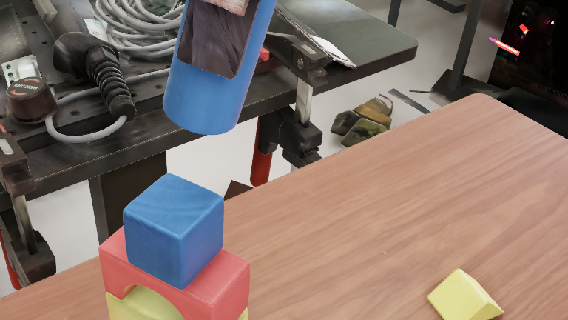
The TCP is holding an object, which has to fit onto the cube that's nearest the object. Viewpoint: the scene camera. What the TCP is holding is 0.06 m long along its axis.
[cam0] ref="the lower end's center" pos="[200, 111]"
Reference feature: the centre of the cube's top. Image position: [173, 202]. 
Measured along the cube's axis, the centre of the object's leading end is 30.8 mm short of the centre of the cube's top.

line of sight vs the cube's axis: 48 degrees
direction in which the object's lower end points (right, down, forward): [-0.29, 0.75, 0.60]
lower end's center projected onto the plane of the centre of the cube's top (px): [201, 173]
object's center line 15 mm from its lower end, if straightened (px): [200, 78]

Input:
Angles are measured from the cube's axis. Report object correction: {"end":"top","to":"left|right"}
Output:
{"end":"top","to":"left"}

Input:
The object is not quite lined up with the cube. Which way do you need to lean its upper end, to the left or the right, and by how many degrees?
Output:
To the left, 12°

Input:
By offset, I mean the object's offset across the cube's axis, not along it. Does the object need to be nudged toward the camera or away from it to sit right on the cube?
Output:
Toward it

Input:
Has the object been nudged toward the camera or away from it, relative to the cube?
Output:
Away from it
